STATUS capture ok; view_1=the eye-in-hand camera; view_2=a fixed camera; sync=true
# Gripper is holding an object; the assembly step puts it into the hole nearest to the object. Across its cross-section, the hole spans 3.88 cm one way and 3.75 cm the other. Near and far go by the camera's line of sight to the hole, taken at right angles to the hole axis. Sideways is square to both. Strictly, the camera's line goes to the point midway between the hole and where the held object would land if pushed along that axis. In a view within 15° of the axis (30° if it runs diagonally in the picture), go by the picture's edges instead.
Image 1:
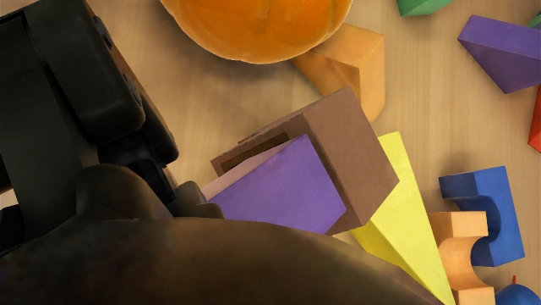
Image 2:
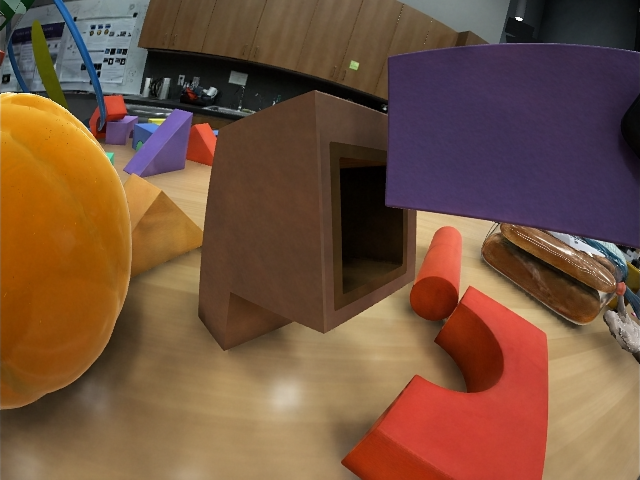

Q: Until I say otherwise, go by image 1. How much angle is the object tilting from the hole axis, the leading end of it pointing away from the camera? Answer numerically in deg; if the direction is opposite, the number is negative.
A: -4.2
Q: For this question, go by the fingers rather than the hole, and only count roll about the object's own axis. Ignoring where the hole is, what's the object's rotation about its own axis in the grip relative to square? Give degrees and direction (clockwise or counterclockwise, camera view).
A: 2.3° counterclockwise
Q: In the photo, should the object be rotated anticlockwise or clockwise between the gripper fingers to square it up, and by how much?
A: It should be rotated 2.3° clockwise between the fingers.
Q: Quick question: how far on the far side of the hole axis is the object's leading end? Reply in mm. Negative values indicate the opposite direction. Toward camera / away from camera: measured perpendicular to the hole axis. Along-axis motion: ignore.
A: -24.6
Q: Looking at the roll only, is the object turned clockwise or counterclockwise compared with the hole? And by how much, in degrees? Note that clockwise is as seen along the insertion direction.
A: clockwise, 1.1°
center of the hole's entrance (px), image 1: (272, 189)
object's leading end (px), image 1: (294, 183)
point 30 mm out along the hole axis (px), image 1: (237, 215)
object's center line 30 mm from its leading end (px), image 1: (255, 216)
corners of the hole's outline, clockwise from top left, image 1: (228, 168), (283, 141), (320, 211), (262, 231)
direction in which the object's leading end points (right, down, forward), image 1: [0.55, -0.38, 0.74]
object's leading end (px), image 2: (415, 139)
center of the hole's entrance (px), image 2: (377, 221)
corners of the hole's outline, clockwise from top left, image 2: (338, 157), (402, 164), (402, 265), (342, 294)
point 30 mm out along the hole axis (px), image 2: (468, 228)
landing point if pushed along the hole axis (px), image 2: (373, 143)
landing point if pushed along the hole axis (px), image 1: (309, 170)
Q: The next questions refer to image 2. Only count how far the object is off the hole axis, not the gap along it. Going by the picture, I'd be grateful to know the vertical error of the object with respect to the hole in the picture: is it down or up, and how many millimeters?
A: Up, 24.9 mm
